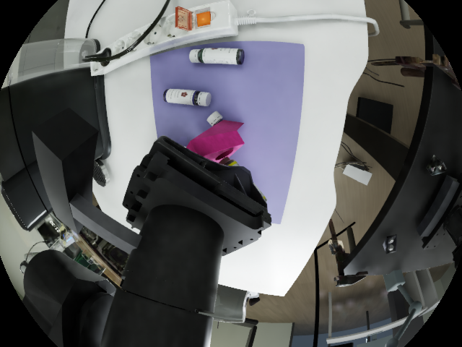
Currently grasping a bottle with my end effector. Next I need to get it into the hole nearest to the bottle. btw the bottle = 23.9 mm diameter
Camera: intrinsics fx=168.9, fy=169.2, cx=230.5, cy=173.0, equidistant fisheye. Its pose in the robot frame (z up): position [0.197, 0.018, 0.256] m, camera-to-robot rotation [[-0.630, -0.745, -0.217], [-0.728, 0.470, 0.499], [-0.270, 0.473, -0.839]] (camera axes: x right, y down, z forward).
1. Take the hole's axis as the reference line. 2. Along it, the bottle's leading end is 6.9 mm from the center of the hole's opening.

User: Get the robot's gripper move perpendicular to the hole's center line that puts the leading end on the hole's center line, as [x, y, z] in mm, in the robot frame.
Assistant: [-3.0, -1.3, -7.4]
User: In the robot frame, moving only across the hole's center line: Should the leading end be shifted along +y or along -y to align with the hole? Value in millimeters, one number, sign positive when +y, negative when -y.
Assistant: -1
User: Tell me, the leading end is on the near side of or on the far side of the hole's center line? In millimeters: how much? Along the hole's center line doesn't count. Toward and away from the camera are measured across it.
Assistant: Unclear from this view: somewhere between 26 mm to the near side and 2 mm to the near side. A closer look or another angle would help.
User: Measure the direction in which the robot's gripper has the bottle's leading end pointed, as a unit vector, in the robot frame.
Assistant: [0.93, 0.17, -0.32]
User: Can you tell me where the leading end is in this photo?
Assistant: (222, 160)
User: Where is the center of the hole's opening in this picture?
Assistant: (224, 154)
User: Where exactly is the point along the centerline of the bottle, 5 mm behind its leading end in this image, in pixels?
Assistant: (225, 163)
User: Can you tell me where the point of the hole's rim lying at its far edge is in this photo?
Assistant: (225, 156)
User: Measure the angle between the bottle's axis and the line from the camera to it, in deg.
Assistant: 76.0
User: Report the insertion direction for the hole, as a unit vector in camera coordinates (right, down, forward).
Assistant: [-0.48, -0.87, 0.11]
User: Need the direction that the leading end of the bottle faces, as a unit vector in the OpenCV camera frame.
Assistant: [-0.62, -0.77, 0.16]
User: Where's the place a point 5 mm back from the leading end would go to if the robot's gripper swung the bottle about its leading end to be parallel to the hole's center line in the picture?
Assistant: (224, 164)
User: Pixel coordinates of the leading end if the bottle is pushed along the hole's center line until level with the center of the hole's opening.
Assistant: (220, 155)
